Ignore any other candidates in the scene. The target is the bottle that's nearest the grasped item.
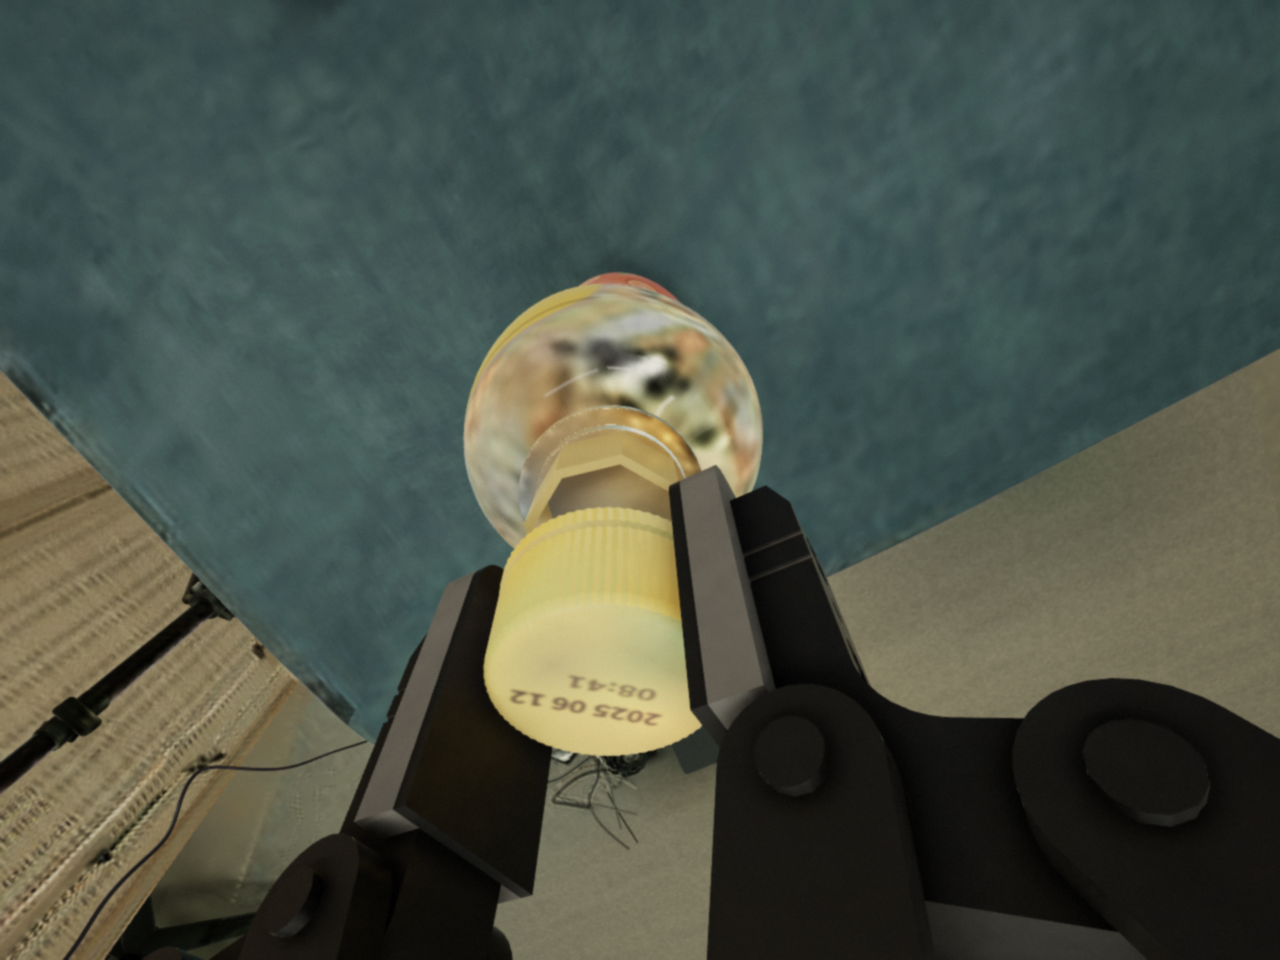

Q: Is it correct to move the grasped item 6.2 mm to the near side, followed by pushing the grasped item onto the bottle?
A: Not yet. Tilt the grasped item's rear end 14.1° to the near side, pivoting on its leading end. Then make that move, and guide it straight on.
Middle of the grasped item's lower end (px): [610, 591]
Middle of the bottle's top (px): [609, 535]
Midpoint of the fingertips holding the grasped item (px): [610, 597]
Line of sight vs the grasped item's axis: 44.9°
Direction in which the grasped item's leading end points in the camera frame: [-0.01, -0.56, 0.83]
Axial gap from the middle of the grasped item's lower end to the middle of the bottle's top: 5.8 mm
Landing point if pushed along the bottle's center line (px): [611, 571]
